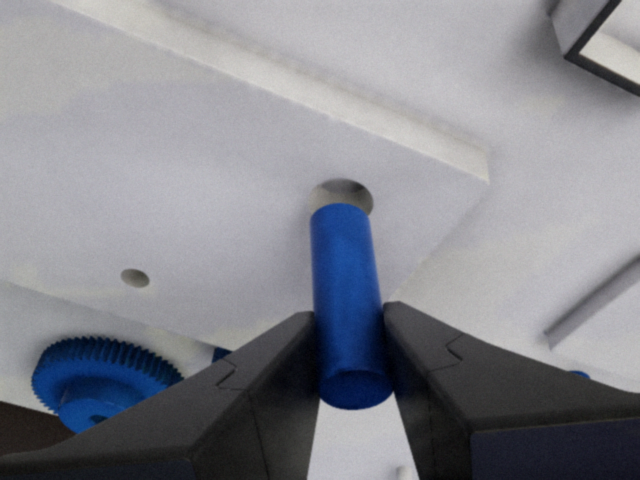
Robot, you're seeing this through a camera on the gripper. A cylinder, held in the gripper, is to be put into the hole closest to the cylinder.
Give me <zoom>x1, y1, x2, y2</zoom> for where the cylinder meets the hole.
<zoom>240, 110, 610, 480</zoom>
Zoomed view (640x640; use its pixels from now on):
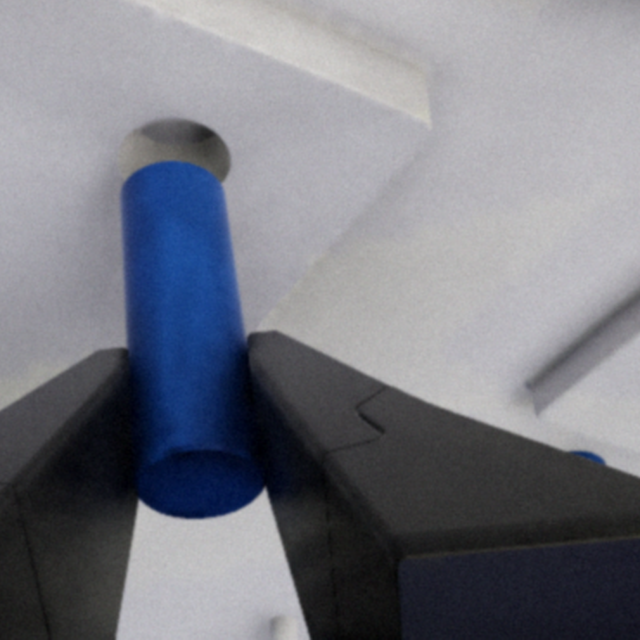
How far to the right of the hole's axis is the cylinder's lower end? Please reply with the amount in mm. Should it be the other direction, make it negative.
+0.2
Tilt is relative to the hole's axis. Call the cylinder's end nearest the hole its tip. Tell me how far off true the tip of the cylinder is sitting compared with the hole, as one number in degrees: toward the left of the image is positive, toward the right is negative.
6°
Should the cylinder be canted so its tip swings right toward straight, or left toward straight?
Right
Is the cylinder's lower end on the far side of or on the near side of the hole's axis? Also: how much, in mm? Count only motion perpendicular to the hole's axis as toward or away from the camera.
near side, 1.9 mm
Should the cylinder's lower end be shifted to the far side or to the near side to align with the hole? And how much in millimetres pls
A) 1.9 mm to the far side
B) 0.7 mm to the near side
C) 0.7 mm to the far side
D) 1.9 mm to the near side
A
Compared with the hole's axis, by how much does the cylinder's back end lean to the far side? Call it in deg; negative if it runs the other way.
-1
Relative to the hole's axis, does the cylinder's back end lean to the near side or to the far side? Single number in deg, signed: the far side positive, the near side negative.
-1
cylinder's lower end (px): (172, 197)
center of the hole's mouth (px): (173, 162)
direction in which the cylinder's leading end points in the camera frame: [-0.04, -0.70, 0.71]
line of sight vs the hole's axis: 42°
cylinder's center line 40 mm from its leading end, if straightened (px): (157, 423)
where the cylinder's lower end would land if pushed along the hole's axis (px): (175, 153)
